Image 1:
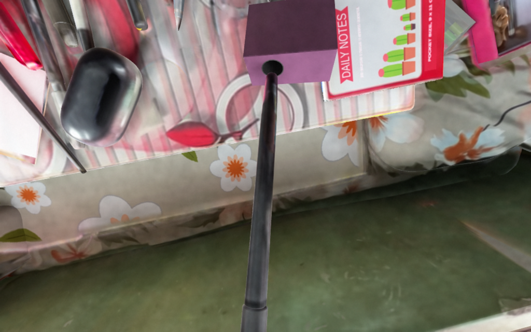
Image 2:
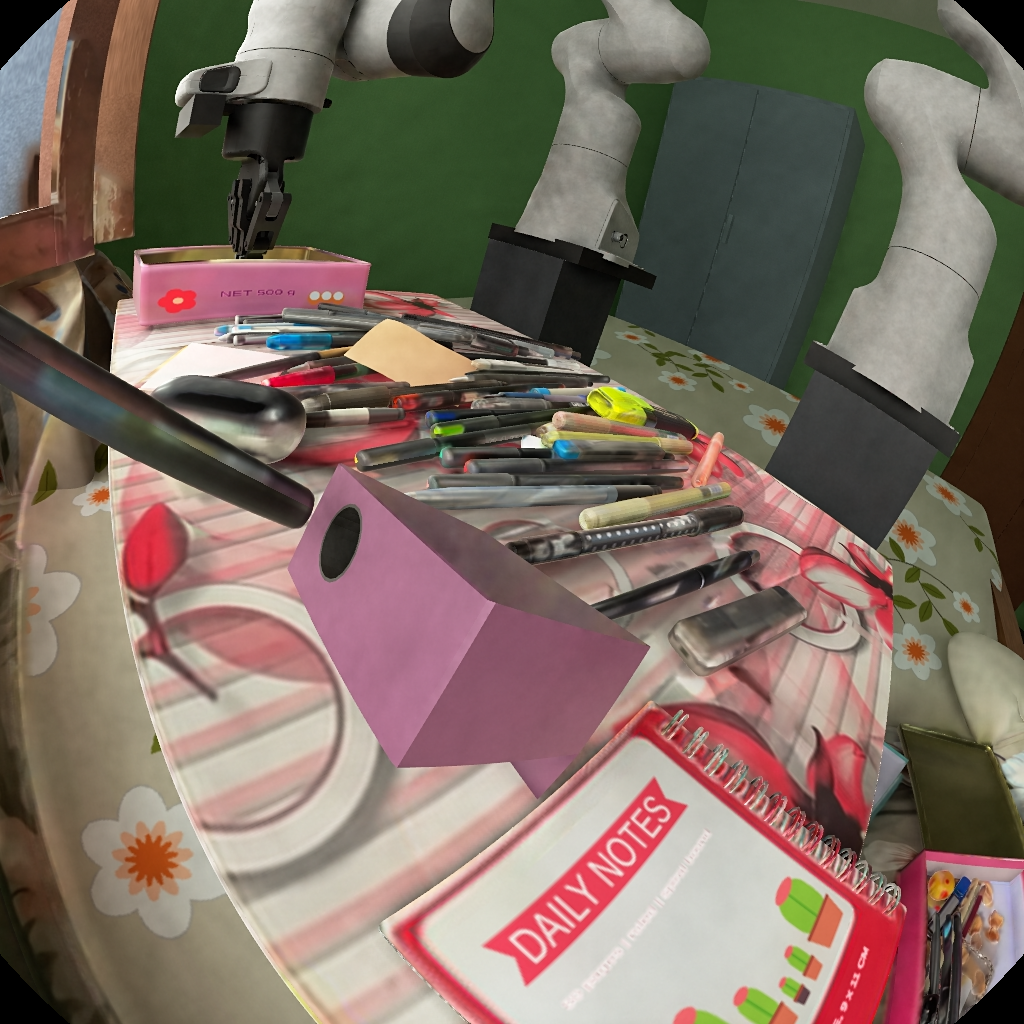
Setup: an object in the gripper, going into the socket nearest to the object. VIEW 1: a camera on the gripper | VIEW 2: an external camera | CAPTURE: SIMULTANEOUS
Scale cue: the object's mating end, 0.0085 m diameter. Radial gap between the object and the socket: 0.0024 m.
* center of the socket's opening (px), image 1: (272,68)
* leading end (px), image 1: (272,75)
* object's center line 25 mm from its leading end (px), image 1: (269,109)
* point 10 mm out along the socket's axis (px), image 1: (271,81)
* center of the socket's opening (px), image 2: (339,542)
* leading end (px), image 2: (306,512)
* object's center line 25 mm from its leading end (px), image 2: (173,444)
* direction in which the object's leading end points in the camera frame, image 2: [0.61, 0.39, 0.69]
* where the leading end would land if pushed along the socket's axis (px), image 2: (347,528)
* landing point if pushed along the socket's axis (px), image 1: (272,65)

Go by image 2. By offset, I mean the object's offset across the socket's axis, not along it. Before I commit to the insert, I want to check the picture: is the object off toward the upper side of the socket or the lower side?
It's off toward the upper side in the picture.

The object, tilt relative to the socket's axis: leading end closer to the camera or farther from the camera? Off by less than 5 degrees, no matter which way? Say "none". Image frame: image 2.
none

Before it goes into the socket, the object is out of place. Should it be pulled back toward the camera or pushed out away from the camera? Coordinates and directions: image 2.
Pushed out

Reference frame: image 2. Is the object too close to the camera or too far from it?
Too close

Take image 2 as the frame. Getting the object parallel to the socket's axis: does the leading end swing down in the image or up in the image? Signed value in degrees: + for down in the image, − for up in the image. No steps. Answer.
-3

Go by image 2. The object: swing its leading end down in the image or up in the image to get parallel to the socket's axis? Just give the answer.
up
